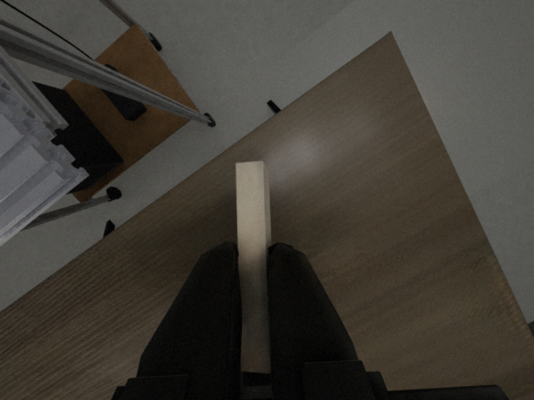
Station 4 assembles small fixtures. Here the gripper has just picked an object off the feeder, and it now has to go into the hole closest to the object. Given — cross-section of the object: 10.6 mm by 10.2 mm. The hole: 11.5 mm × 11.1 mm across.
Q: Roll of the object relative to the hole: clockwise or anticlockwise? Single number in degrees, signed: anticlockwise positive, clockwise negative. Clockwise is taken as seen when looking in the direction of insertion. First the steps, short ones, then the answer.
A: Across its leading end, its midline runs from (244, 360) to (273, 363)
Matched to the hole, that would run from (244, 362) to (274, 361)
So it's rolled about 10° clockwise
=> -10
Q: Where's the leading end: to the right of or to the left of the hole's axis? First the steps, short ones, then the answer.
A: Leading end at (259, 362), hole at (254, 368)
Gap along the axis ≈ 6.2 mm
Pushed straight in, it lands at (260, 375)
Its miss has a component of 4.7 px to the right
Scale that way ≈ 2.83 px/mm
Offset = 4.7 / 2.83 = 1.7 mm
=> Right
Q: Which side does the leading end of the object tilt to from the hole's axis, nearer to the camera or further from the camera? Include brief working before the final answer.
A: If it were straight, the object would be seen about 39° from end-on
It's seen about 58° from end-on
Its tail end leans 58 - 39 = 19° further from the camera, so its leading end points nearer to the camera
=> Nearer
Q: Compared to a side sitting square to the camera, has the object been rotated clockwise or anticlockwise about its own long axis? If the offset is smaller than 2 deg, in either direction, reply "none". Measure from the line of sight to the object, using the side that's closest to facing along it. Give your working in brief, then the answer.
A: Across its leading end, its midline runs from (244, 360) to (273, 363)
Square to the camera, that would run from (244, 363) to (273, 360)
So it's rolled about 14° clockwise
=> Clockwise
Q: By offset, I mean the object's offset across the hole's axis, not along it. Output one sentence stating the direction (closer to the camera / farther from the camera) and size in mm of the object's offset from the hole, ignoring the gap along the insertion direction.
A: The object is 2.7 mm closer to the camera.
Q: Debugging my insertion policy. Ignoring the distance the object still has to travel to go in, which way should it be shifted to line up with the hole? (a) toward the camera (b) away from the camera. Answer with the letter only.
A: b
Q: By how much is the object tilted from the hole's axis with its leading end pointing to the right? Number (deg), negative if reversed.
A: -3
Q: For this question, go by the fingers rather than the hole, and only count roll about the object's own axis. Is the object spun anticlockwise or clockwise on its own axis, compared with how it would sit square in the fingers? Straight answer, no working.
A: Clockwise
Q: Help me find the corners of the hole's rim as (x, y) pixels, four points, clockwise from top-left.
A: (241, 354), (269, 353), (270, 385), (237, 387)
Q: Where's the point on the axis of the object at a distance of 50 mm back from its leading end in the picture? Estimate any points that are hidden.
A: (254, 216)
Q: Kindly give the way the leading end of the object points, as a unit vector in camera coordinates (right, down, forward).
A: [0.04, 1.00, -0.09]
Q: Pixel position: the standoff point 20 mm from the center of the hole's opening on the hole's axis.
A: (251, 323)
